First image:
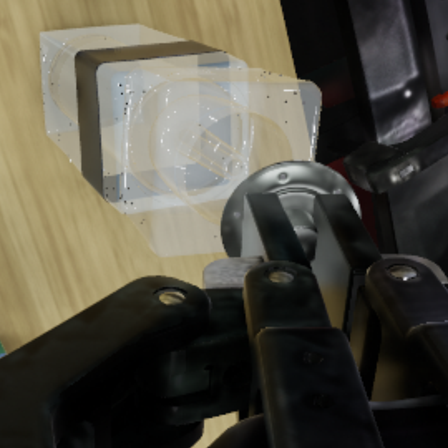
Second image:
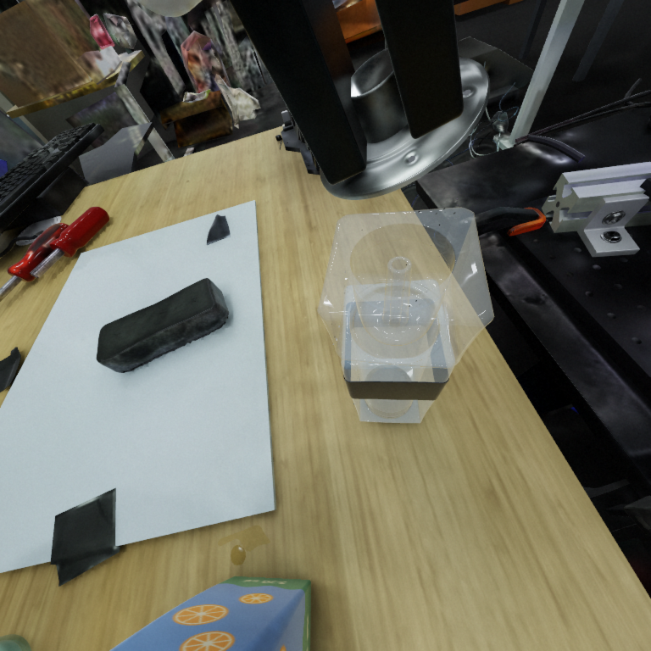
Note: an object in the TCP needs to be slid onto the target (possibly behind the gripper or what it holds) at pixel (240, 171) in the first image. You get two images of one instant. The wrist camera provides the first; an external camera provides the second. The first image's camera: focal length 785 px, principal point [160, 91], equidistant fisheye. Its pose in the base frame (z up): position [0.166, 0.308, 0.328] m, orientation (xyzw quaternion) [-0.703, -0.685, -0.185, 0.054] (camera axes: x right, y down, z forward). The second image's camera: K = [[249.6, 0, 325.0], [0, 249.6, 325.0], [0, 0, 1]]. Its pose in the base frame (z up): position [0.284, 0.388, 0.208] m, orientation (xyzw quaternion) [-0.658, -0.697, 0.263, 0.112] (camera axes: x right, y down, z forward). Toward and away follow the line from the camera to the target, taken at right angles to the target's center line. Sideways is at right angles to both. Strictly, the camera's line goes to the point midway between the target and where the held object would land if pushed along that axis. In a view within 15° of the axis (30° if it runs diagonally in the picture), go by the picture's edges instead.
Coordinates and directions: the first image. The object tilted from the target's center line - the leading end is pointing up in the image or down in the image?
Up
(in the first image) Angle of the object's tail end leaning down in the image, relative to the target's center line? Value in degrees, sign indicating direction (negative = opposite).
18
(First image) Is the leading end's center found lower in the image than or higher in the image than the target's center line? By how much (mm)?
Lower, 4.2 mm
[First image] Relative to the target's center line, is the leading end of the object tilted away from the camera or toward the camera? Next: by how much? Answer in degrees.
Away, 11 deg
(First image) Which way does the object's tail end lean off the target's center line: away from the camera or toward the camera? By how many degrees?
Toward, 11 deg
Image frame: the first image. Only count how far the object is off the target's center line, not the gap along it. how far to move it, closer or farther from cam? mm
farther, 1.6 mm
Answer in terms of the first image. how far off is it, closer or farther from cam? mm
closer, 1.6 mm
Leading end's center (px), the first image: [291, 224]
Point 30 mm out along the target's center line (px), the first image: [296, 206]
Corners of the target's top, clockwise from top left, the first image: [163, 83], [325, 84], [307, 246], [152, 260]
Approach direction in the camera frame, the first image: [-0.33, -0.18, 0.93]
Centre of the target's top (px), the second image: [400, 256]
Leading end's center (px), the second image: [391, 132]
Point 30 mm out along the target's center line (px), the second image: [409, 148]
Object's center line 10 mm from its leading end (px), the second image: [372, 72]
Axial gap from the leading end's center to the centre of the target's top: 34.5 mm
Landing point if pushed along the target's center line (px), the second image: [387, 262]
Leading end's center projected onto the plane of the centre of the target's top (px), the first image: [227, 181]
